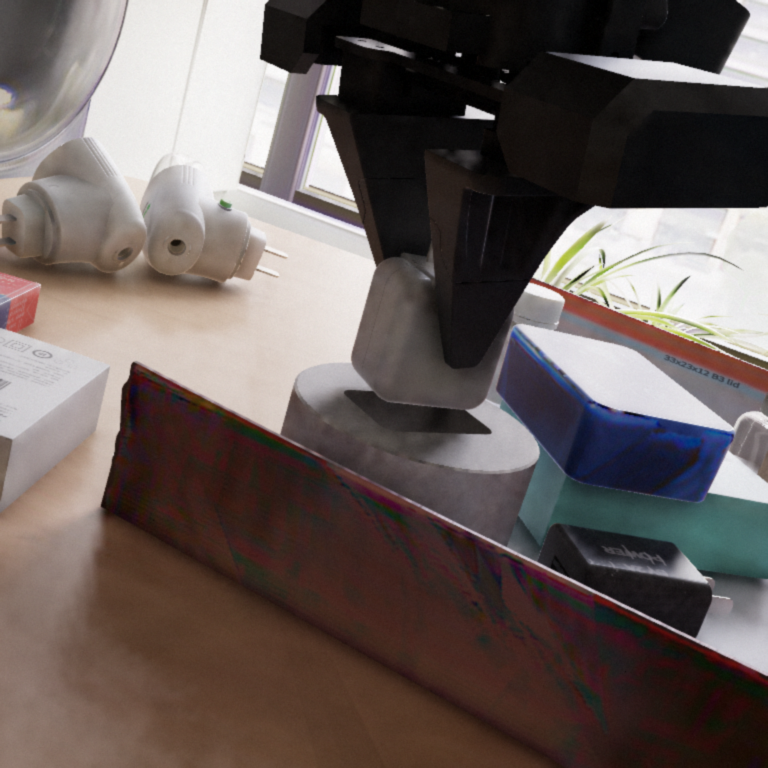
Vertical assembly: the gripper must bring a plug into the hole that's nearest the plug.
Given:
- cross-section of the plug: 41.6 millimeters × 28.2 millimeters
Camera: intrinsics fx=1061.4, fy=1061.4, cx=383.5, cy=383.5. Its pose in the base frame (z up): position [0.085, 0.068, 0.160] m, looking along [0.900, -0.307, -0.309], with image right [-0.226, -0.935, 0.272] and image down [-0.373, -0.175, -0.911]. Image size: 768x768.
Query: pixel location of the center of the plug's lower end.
(413, 392)
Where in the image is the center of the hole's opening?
(418, 412)
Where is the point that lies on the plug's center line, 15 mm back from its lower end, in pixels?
(426, 350)
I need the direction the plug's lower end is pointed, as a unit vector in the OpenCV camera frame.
[-0.27, 0.91, 0.32]
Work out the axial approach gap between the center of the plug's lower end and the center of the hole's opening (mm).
3
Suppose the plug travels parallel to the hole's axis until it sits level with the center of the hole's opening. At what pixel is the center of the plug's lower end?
(410, 402)
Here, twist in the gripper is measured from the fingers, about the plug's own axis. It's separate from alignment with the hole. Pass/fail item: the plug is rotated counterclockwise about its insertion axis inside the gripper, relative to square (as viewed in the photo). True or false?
False
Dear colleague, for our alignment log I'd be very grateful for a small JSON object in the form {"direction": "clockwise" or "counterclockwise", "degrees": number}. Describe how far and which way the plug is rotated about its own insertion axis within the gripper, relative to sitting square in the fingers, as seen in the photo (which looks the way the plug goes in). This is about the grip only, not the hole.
{"direction": "clockwise", "degrees": 8}
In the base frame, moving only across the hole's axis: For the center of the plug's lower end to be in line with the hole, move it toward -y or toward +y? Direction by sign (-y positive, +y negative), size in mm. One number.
0
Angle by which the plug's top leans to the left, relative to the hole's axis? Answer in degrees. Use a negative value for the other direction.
0
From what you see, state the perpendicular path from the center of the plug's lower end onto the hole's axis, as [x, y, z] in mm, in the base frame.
[-8.2, -0.4, 0.0]
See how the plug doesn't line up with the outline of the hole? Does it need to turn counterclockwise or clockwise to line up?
counterclockwise
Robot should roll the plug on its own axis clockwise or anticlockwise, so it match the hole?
anticlockwise
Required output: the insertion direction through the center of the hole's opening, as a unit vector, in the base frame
[0.00, 0.00, -1.00]
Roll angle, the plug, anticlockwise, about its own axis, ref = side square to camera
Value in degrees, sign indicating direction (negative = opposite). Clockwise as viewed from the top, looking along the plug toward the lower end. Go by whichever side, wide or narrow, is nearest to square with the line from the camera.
30
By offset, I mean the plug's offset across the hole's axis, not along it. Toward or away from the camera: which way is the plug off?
Away from the camera
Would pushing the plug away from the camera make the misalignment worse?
Yes
